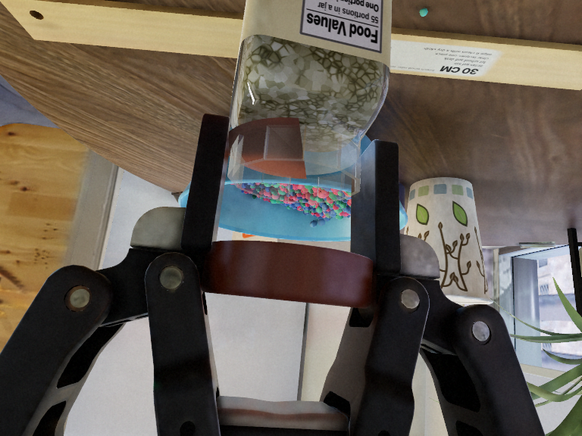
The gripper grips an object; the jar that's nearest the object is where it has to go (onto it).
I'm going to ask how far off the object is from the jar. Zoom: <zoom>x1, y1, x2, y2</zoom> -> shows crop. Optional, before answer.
<zoom>180, 60, 430, 310</zoom>
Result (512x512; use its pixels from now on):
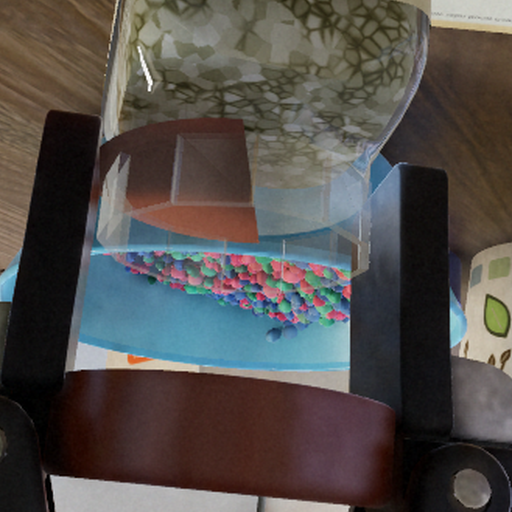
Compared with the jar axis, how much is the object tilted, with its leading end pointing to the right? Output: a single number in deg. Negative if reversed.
0.6
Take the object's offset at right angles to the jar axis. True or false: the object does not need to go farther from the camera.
False
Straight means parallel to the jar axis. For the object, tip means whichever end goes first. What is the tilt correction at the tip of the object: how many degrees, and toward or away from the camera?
2.2° away from the camera
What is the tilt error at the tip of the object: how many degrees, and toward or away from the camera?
2.2° toward the camera
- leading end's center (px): x=222, y=397
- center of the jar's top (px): x=234, y=254
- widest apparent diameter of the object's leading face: 345 px
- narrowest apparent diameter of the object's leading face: 40 px
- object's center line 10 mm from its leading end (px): x=215, y=474
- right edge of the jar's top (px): x=370, y=265
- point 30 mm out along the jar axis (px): x=216, y=465
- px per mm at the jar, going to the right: 7.0
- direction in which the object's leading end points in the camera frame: [0.09, -0.97, 0.21]
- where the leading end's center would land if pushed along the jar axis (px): x=236, y=246
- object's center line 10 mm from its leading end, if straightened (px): x=216, y=474
